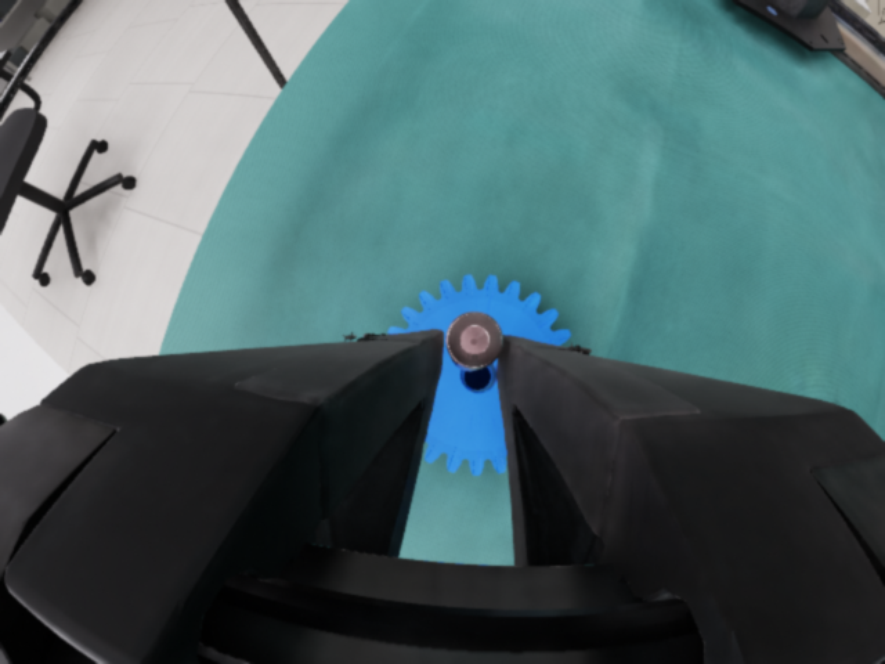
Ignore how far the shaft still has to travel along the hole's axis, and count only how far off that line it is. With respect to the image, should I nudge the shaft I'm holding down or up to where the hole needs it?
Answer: down
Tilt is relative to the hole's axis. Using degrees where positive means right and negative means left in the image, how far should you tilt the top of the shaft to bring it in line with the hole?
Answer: -2°
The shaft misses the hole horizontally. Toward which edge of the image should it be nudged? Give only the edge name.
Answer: right
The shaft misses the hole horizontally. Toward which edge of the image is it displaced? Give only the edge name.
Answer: left
